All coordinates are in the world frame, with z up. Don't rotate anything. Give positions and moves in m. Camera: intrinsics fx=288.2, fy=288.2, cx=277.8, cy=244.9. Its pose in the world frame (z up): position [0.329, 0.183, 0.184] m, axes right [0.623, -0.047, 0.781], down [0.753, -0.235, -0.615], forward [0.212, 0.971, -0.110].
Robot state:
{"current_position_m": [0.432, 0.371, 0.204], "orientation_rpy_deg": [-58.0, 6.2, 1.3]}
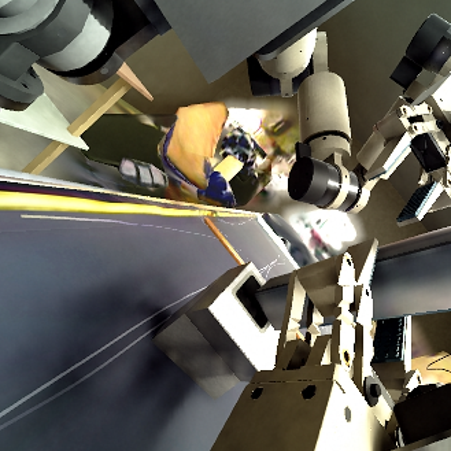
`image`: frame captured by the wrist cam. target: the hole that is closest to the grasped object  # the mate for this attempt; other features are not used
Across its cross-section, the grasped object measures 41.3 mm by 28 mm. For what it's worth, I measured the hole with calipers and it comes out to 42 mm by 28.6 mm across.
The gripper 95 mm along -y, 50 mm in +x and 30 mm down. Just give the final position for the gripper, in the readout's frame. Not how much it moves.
[0.482, 0.276, 0.174]
